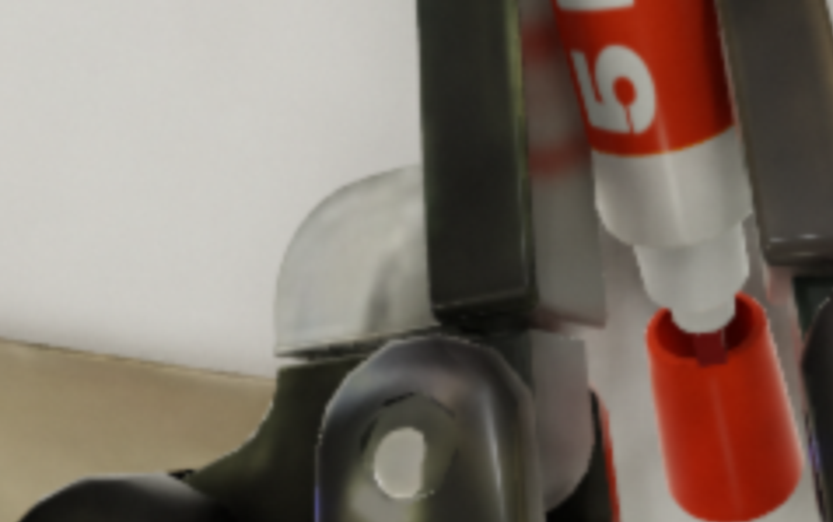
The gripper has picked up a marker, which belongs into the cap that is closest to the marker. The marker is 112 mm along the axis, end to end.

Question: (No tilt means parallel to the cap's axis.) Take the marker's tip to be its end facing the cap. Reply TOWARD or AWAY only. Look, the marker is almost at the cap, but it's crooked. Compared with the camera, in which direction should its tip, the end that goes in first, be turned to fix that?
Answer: TOWARD

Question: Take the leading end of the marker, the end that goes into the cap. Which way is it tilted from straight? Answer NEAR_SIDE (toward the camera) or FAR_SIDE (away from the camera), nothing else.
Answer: FAR_SIDE

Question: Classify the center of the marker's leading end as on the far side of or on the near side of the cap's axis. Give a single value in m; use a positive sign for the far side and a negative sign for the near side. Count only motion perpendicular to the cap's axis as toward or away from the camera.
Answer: -0.0064

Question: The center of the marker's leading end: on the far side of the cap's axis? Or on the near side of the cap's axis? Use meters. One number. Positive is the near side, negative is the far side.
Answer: 0.0064

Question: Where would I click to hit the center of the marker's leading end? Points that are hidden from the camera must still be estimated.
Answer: (712,356)

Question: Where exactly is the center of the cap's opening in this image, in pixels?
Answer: (704,324)

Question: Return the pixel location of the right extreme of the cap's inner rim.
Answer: (754,313)

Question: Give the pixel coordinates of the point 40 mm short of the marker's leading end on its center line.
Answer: (642,25)

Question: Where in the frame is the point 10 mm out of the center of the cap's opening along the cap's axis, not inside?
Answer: (690,254)

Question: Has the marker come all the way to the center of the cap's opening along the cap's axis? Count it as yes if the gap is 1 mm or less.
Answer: yes

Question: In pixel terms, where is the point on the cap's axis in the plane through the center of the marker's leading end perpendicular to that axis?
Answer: (704,321)

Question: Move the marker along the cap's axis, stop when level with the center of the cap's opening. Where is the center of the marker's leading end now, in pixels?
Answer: (713,358)
